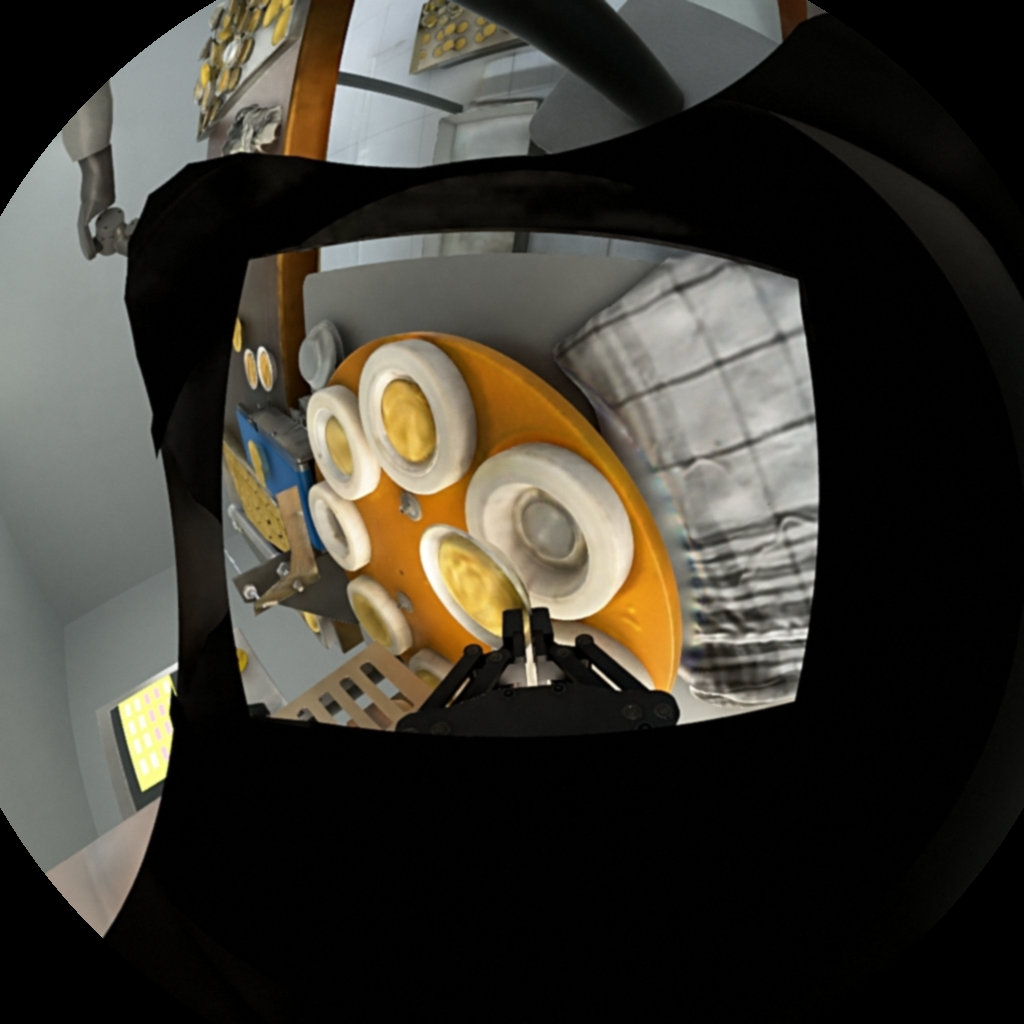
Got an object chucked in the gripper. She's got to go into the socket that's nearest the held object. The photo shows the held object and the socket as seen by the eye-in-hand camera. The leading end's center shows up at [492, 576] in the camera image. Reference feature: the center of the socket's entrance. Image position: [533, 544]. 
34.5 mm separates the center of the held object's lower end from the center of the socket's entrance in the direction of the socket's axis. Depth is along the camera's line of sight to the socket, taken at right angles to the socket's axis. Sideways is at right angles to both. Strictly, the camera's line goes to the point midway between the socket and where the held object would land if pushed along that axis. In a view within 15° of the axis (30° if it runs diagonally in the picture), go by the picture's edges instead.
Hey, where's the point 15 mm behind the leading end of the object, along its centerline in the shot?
[471, 594]
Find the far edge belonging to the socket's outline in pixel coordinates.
[502, 567]
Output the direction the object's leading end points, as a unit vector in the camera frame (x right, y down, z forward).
[0.64, -0.47, 0.61]
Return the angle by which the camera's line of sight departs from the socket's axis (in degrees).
47.7°
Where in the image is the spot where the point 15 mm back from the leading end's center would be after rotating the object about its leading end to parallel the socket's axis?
[471, 591]
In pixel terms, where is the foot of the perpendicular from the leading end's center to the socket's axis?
[491, 574]
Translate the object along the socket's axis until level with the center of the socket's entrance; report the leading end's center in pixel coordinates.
[533, 545]
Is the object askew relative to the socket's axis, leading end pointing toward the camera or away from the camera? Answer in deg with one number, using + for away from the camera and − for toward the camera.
-5.4
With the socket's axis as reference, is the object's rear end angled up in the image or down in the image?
down
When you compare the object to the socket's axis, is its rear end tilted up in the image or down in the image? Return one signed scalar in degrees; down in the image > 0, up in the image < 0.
3.0
